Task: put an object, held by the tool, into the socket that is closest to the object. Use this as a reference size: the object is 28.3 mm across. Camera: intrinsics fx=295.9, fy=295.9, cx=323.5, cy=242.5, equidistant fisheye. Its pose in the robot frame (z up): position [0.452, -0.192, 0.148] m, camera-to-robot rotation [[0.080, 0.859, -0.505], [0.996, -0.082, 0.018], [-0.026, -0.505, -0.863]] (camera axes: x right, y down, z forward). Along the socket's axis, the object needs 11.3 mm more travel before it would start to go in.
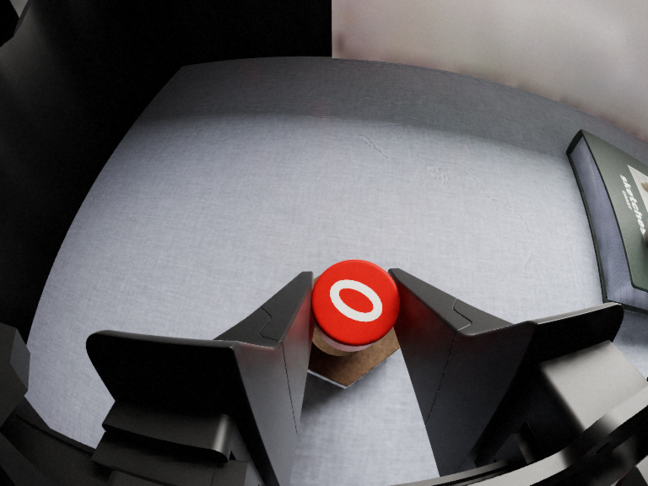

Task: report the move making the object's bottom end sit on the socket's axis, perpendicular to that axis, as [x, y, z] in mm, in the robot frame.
[-0.9, -3.6, 0.0]
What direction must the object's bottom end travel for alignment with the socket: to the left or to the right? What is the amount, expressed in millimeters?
4 mm left
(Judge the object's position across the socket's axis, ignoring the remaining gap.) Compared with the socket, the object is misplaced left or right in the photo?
Right
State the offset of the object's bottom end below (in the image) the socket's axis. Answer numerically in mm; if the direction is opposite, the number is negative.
1
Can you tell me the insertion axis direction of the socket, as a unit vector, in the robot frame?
[0.00, 0.00, -1.00]
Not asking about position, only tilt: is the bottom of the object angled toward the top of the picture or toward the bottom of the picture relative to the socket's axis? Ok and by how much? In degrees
6° up
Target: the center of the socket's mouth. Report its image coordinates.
(340, 322)
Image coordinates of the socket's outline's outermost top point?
(339, 291)
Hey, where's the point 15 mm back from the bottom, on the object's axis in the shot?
(353, 309)
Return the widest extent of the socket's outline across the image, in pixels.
67
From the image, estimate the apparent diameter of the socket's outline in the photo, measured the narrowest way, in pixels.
64
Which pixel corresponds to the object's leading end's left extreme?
(315, 317)
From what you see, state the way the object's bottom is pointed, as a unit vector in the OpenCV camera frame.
[0.03, 0.41, 0.91]
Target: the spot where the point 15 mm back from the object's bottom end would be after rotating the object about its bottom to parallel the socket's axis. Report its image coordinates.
(352, 305)
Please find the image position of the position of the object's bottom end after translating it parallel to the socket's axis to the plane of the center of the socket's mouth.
(349, 324)
